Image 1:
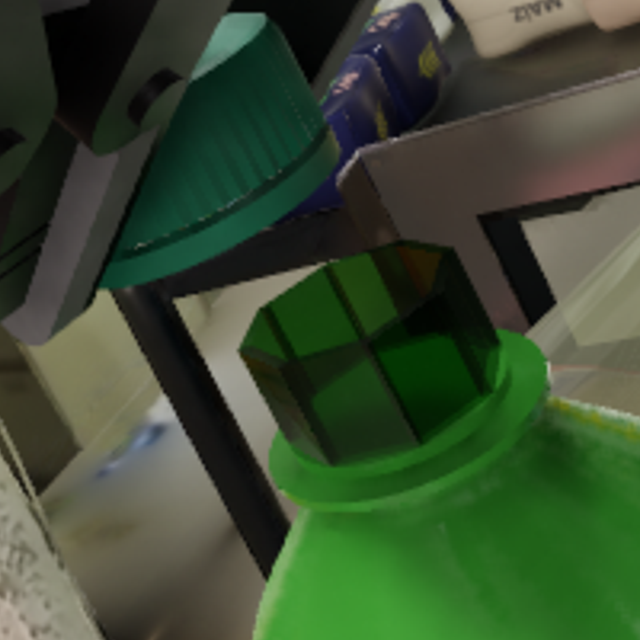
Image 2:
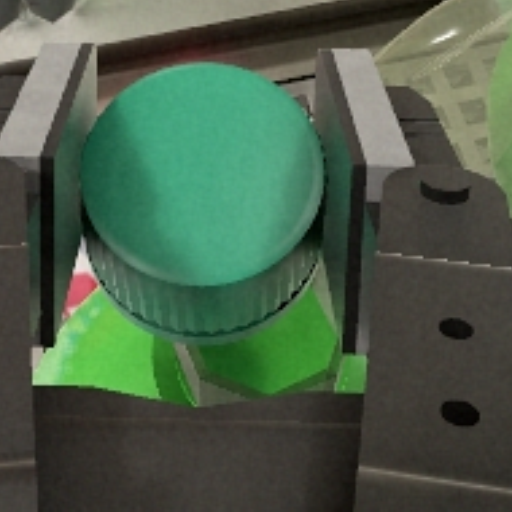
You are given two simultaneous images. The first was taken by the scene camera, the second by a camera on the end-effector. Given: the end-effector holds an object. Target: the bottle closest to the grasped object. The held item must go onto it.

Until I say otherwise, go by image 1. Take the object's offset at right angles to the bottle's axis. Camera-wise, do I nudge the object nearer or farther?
farther
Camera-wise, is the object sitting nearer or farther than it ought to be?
nearer
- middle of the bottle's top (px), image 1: (343, 299)
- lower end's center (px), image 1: (203, 209)
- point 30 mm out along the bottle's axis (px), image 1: (220, 63)
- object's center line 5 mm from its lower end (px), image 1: (182, 169)
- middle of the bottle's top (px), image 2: (265, 308)
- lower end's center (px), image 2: (204, 224)
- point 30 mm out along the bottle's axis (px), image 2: (273, 204)
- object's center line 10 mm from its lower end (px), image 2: (203, 188)
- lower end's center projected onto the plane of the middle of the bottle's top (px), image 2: (205, 281)
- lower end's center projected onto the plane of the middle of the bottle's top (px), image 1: (275, 344)
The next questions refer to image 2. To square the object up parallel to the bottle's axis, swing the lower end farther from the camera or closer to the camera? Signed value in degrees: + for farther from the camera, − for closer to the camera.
-1
